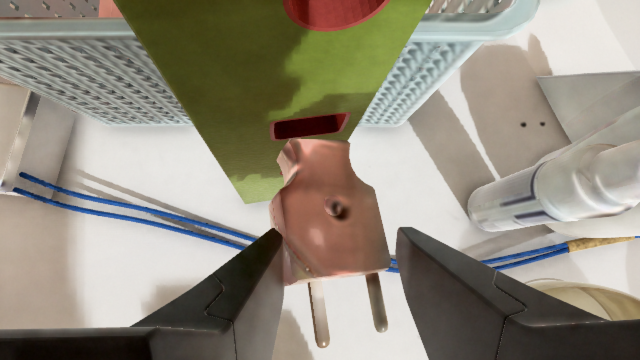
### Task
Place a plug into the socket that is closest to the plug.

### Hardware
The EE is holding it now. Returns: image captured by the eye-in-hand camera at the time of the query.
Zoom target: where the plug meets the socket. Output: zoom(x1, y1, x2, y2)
zoom(160, 40, 480, 360)
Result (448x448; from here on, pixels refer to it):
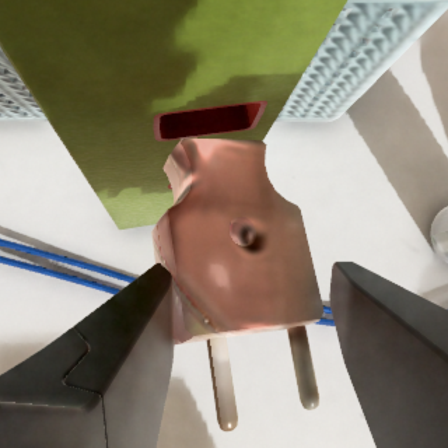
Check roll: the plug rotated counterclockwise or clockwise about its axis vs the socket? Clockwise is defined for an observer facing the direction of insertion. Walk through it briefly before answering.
Across its leading end, its midline runs from (168, 150) to (254, 151)
Matched to the socket, that would run from (166, 156) to (258, 146)
So it's rolled about 16° clockwise
So: Clockwise
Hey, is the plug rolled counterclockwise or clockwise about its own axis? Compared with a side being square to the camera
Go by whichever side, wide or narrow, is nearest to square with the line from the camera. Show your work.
Across its leading end, its midline runs from (168, 150) to (254, 151)
Square to the camera, that would run from (167, 159) to (258, 143)
So it's rolled about 24° clockwise
So: Clockwise
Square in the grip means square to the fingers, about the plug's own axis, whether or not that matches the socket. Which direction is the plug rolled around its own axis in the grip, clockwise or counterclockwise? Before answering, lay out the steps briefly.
Across its leading end, its midline runs from (168, 150) to (254, 151)
Square in the fingers, that would run from (166, 157) to (258, 144)
So it's rolled about 19° clockwise
So: Clockwise
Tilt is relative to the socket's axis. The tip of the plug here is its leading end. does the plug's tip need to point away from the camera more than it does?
no
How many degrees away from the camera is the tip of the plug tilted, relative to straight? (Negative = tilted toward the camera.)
10°
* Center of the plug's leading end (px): (213, 151)
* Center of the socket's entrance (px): (208, 122)
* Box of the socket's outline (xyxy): [159, 102, 263, 140]
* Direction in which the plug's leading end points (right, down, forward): [-0.17, -0.92, 0.36]
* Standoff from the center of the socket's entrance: 7.4 mm
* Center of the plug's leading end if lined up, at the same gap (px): (213, 151)
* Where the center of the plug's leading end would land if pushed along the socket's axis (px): (207, 122)
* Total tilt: 10 deg
